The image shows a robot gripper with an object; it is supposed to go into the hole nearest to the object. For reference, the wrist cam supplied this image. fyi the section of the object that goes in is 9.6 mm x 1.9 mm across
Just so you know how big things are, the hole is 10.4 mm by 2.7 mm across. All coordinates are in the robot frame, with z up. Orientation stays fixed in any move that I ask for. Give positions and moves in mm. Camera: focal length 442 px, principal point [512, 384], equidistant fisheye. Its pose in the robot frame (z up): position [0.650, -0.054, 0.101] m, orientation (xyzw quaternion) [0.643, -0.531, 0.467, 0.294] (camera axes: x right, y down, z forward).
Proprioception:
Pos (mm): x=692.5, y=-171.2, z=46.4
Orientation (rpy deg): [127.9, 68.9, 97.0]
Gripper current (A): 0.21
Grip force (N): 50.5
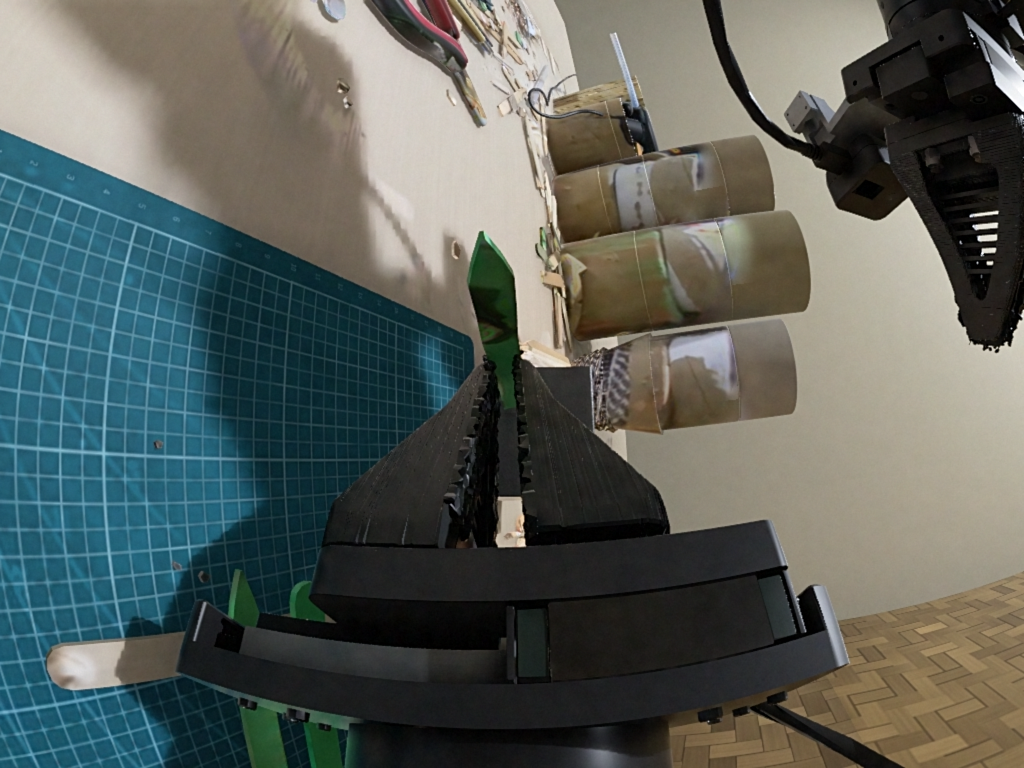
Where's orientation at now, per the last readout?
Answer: [127.9, 68.9, 97.0]
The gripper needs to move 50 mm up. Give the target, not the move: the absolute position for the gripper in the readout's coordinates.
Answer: x=692.5, y=-171.2, z=96.4
